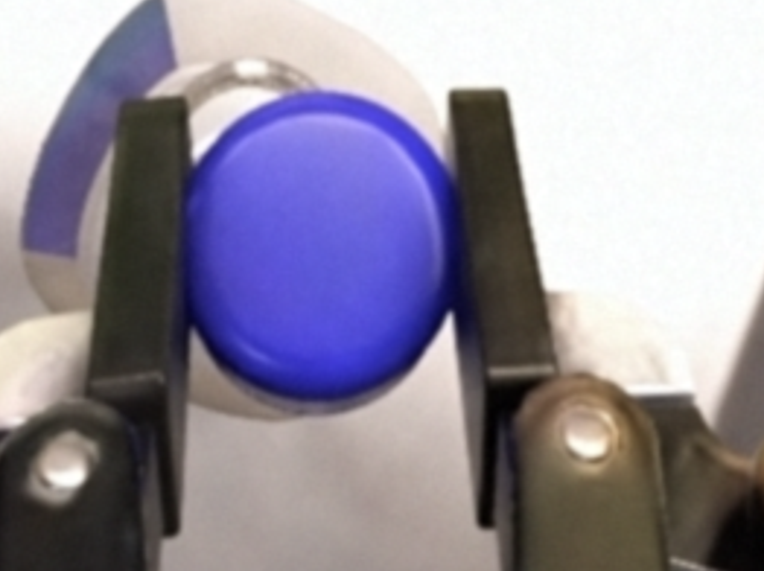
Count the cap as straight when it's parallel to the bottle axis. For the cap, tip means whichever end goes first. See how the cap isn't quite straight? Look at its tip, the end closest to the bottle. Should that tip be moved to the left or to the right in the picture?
Left
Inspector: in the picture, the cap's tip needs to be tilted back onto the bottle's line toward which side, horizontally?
Left
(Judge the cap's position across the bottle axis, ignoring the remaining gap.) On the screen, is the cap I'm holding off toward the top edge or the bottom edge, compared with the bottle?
bottom
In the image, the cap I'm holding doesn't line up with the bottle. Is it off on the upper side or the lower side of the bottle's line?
lower
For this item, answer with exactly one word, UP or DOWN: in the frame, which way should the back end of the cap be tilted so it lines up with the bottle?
DOWN
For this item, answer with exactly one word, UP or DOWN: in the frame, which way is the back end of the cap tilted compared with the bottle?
UP
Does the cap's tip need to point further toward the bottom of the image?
No
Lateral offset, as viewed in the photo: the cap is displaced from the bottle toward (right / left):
Right
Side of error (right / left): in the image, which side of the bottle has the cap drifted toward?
Right
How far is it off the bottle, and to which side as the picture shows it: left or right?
8.0 mm to the right
